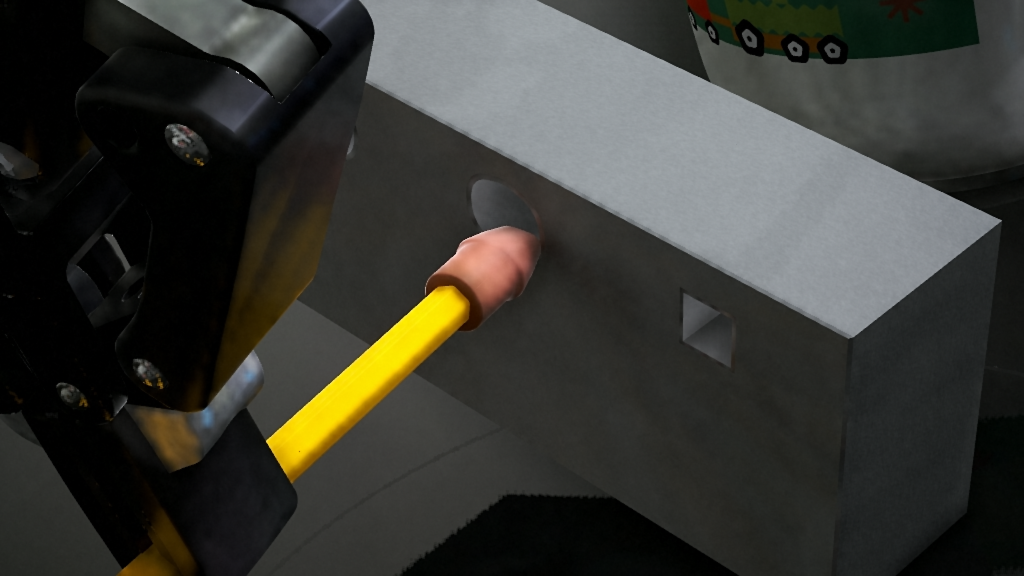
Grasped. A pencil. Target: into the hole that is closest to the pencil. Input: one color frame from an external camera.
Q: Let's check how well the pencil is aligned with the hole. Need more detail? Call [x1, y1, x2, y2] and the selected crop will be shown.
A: [230, 0, 720, 490]
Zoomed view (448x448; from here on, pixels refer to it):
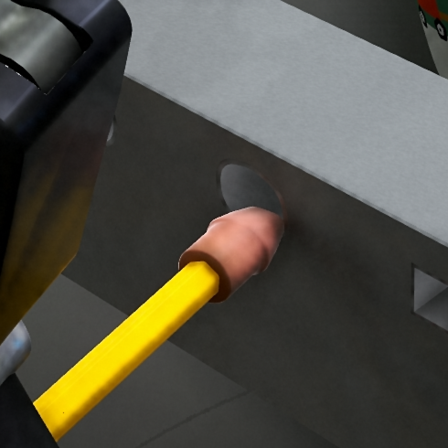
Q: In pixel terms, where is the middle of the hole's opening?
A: [251, 199]
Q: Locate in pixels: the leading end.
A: [267, 218]
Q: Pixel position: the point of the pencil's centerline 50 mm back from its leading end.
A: [116, 356]
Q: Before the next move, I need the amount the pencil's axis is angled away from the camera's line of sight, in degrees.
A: 45.5°
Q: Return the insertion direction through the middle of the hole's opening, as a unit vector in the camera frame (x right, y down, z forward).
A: [0.69, -0.47, 0.55]
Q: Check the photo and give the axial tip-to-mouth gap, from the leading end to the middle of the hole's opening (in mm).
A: 2.5 mm
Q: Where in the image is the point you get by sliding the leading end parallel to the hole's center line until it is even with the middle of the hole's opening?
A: [276, 212]
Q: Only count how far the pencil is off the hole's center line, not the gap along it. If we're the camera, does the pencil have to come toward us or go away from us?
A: away from us
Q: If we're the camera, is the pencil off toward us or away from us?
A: toward us
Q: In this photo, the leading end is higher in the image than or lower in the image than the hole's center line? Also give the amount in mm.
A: lower, 4.8 mm
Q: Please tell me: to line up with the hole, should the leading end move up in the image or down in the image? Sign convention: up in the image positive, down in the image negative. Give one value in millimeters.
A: 4.8
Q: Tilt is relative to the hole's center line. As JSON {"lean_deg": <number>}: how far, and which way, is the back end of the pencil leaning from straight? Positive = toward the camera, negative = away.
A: {"lean_deg": 10.9}
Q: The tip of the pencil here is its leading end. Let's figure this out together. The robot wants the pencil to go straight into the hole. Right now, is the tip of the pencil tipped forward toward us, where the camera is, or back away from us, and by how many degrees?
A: Back away from us, 10.9 degrees.
